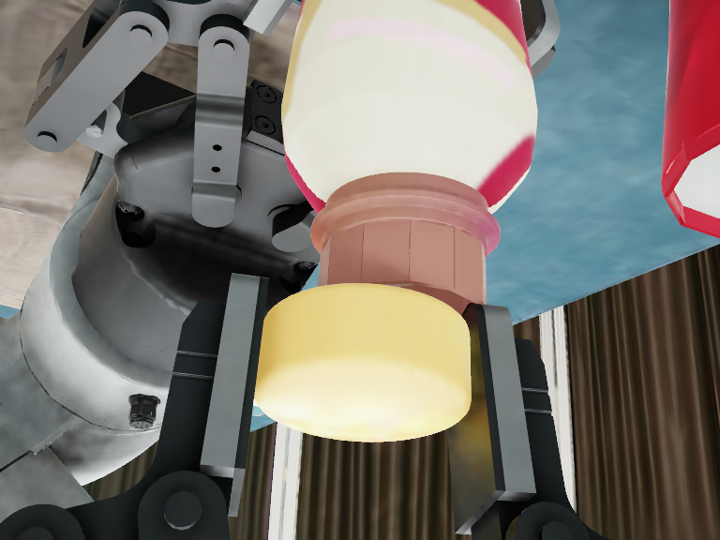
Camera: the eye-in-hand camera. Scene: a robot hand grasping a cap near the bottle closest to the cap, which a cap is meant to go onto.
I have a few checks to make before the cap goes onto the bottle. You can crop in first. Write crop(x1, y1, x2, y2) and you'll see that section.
crop(180, 100, 620, 540)
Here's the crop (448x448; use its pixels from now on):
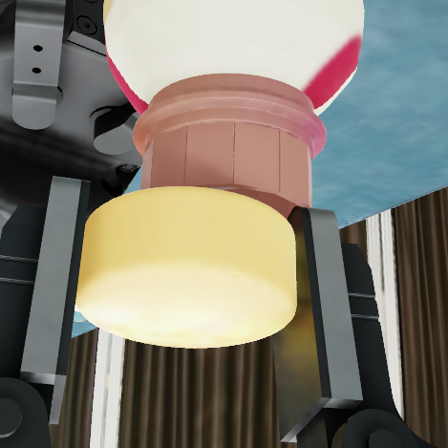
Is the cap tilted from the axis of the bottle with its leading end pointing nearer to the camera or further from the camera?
further
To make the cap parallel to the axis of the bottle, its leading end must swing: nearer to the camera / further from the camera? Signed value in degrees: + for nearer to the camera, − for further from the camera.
7
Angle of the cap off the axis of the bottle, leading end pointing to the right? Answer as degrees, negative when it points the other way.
-1
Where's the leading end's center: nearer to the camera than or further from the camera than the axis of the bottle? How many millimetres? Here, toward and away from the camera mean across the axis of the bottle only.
nearer, 4.8 mm
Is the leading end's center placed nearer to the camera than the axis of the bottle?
yes
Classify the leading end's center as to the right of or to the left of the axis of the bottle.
left
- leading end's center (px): (191, 230)
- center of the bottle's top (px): (225, 218)
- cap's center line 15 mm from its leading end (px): (187, 308)
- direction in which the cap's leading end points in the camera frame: [0.04, -0.86, 0.51]
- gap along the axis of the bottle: 4.5 mm
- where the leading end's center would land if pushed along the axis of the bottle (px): (192, 207)
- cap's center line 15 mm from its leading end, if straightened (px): (185, 311)
